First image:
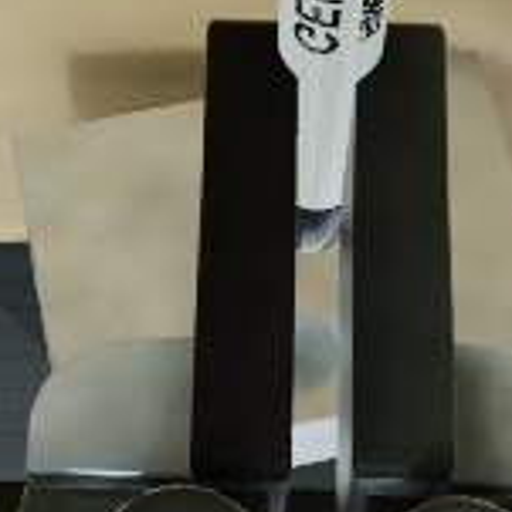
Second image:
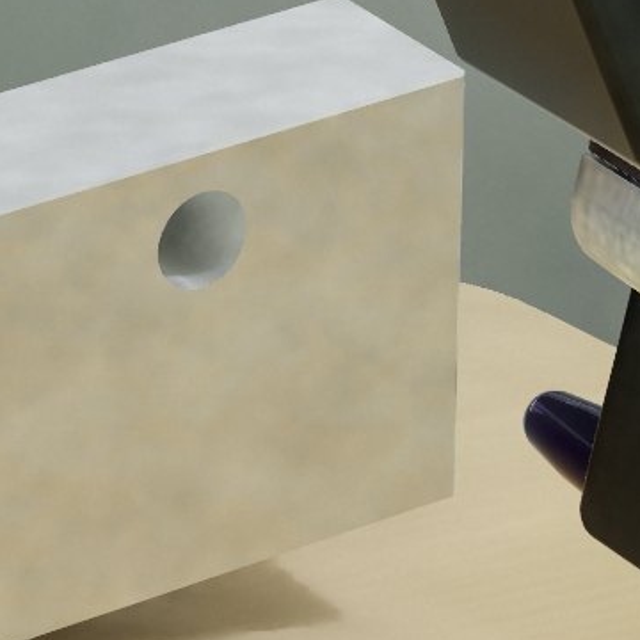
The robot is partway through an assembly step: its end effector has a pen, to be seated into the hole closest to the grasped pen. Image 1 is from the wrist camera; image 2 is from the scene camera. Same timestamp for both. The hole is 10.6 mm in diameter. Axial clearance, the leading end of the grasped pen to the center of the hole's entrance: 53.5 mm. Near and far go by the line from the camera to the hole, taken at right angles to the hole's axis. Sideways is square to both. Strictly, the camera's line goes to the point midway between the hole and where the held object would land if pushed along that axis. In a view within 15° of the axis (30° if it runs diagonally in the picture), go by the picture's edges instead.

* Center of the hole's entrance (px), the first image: (298, 351)
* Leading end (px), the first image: (310, 231)
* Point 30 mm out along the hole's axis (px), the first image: (305, 270)
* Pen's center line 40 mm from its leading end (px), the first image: (333, 32)
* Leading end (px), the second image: (540, 412)
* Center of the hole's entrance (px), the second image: (202, 240)
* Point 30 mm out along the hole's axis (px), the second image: (378, 360)
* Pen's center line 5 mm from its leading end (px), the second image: (572, 434)
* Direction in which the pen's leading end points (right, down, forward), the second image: [-0.51, -0.39, 0.77]
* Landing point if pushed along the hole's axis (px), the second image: (214, 194)
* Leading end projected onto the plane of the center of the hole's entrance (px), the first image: (296, 387)

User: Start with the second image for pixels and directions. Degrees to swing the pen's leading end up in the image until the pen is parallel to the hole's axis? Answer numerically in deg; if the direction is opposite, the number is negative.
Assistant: 0
